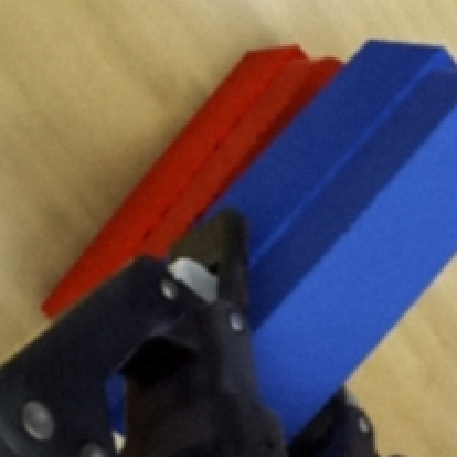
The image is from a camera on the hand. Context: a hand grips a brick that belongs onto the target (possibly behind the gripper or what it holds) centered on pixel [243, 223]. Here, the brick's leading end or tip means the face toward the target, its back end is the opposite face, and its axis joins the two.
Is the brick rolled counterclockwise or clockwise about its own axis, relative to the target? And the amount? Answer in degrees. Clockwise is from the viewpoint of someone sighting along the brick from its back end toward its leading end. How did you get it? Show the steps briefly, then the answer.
Across its leading end, its midline runs from [114, 383] to [398, 74]
Matched to the target, that would run from [118, 386] to [395, 70]
So it's rolled about 1° clockwise
=> Clockwise, 1°

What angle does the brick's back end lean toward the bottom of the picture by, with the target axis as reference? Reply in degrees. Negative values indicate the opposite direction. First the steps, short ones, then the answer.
Leading end at [259, 227]
50 mm back along its center line: [339, 286]
If it were straight, that would be at [359, 259]
The difference has a component of 31.6 px toward the bottom of the picture
At about 4.28 px/mm, that's 31.6 / 4.28 = 7.4 mm
Its back end leans asin(7.4 / 50) = 9° that way, so its leading end points toward the top of the picture
=> 9

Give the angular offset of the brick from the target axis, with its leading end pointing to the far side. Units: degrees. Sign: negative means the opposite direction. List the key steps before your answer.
If it were straight, the brick would be seen about 29° from end-on
It's seen about 27° from end-on
Its back end leans 29 - 27 = 2° to the near side, so its leading end points to the far side
=> 2

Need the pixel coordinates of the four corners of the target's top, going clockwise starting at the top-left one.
[329, 45], [381, 105], [155, 408], [82, 359]

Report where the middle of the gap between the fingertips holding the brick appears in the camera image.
[254, 276]

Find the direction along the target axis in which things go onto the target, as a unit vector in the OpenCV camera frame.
[-0.52, -0.03, 0.86]

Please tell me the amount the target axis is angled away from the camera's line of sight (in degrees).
28°

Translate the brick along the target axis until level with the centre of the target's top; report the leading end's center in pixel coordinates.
[243, 221]

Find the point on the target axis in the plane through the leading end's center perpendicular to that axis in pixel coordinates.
[260, 228]
